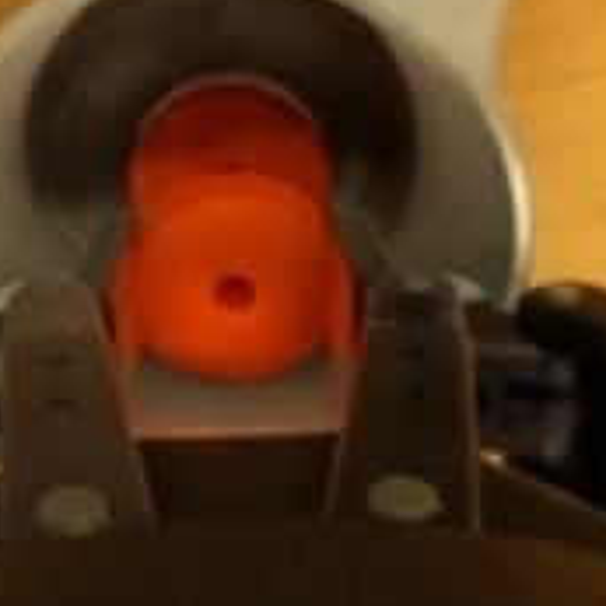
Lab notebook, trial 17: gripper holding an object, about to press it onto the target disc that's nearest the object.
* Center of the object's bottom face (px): (232,264)
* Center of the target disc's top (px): (230,184)
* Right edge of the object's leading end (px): (336,259)
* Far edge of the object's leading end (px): (237,350)
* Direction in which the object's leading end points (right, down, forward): [-0.09, -0.43, 0.90]
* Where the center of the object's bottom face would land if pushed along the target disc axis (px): (231,247)
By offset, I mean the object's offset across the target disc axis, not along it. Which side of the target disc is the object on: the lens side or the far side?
the far side
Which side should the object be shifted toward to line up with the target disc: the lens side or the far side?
the lens side
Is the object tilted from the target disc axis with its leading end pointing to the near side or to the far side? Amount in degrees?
7 degrees to the near side
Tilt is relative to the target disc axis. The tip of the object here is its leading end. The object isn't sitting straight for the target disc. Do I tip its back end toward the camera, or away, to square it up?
Toward
